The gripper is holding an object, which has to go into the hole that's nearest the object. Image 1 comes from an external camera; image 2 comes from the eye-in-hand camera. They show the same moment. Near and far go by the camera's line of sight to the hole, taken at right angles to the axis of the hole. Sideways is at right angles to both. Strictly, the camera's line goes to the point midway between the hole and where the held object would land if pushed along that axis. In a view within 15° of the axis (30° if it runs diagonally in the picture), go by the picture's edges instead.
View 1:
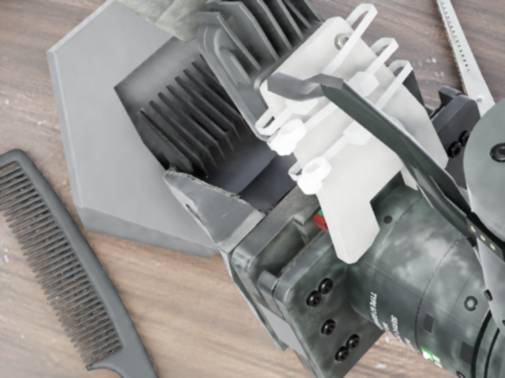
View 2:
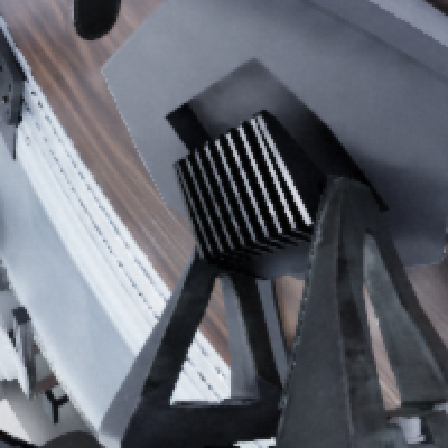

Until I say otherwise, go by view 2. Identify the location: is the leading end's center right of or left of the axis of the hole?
right
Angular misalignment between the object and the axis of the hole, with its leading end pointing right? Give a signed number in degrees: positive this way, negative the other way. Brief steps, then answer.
Leading end at (273, 199)
10 mm back along its center line: (260, 222)
If it were straight, that would be at (259, 223)
The difference has a component of 0.2 px right
At about 3.43 px/mm, that's 0.2 / 3.43 = 0.1 mm
Its rear end leans asin(0.1 / 10) = 1° that way, so its leading end points left
Answer: -1
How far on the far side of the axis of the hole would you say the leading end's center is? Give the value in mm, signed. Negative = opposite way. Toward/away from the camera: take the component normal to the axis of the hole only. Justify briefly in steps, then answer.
View 2: leading end at (273, 199), hole at (266, 163)
View 1: leading end at (210, 130), hole at (197, 106)
Let g be the gap along the axis, d the offset away from view 2's camera, and s the offset to the right in view 2
s ≈ 7.7 mm
In view 2 it looks 8.2 mm out along the axis: 0.77 g + 0.64 d - 0.02 s = 8.2
In view 1 it looks 8.8 mm across the axis (down is positive): 0.97 d + 0.25 s = 8.8
Solving: g = 5.0 mm, d = 7.1 mm
Answer: 7.1
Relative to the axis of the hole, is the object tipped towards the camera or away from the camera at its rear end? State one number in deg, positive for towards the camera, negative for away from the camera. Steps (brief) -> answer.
If it were straight, the object would be seen about 54° from end-on
It's seen about 48° from end-on
Its rear end leans 54 - 48 = 6° towards the camera, so its leading end points away from the camera
Answer: 6
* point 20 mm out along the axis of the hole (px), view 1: (213, 109)
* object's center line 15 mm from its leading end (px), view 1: (224, 129)
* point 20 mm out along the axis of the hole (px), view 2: (235, 210)
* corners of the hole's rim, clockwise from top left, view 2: (157, 121), (267, 48), (390, 211), (265, 238)
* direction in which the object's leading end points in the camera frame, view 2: [0.36, -0.64, 0.68]
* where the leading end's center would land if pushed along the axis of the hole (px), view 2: (279, 188)
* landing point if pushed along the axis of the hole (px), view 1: (206, 129)
